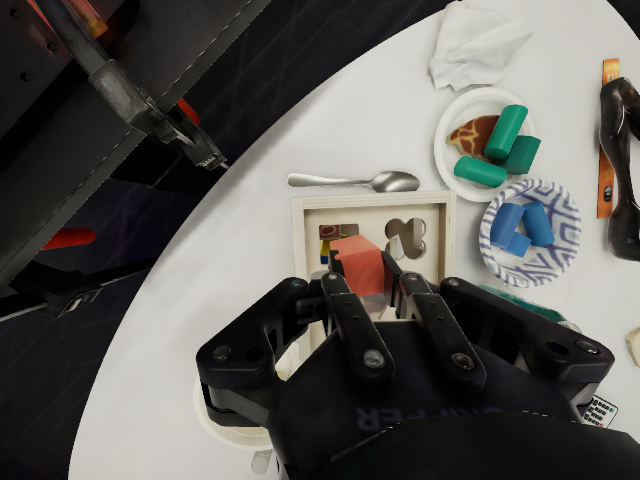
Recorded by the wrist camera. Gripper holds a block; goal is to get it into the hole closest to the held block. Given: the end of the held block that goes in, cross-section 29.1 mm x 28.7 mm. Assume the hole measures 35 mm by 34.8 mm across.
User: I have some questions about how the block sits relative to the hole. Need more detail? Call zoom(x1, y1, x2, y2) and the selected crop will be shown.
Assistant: zoom(290, 190, 400, 300)
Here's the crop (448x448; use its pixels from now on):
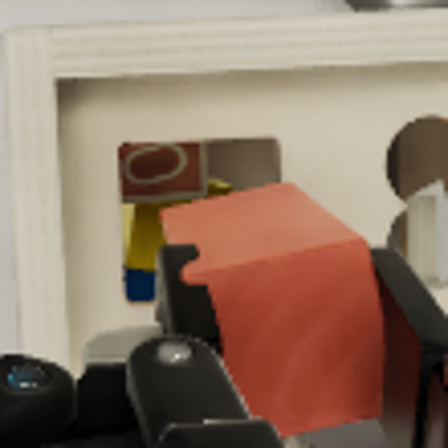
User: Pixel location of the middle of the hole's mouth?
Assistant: (202, 221)
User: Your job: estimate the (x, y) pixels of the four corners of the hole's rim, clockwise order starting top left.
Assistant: (117, 144), (279, 135), (283, 296), (125, 307)
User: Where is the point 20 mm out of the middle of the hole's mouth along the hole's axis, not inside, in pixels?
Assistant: (221, 235)
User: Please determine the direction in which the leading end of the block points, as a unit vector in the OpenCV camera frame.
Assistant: [-0.01, -0.16, 0.99]
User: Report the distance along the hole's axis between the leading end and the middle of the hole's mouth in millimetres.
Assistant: Hard to tell from nearly end-on: roughly 0 to 15 mm. A side view would help.
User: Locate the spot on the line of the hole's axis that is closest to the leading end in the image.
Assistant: (204, 223)
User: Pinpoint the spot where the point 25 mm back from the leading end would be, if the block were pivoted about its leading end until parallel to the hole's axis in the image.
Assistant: (269, 282)
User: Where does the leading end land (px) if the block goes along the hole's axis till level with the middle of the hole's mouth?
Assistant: (237, 257)
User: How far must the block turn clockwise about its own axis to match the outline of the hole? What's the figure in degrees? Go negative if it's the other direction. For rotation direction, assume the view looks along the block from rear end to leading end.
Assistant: 11
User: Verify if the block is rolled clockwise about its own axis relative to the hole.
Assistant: no
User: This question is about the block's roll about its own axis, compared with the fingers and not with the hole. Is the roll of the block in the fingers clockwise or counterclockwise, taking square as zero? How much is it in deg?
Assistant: 13° counterclockwise
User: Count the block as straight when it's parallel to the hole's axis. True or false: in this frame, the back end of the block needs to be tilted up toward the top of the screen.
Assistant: True
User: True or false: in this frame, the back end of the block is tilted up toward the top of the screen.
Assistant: False
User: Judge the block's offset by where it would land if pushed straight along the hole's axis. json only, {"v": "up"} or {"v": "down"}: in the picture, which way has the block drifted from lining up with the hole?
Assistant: {"v": "down"}
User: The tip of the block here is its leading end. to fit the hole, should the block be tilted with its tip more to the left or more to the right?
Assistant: left
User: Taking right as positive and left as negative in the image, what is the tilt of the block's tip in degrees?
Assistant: 5°
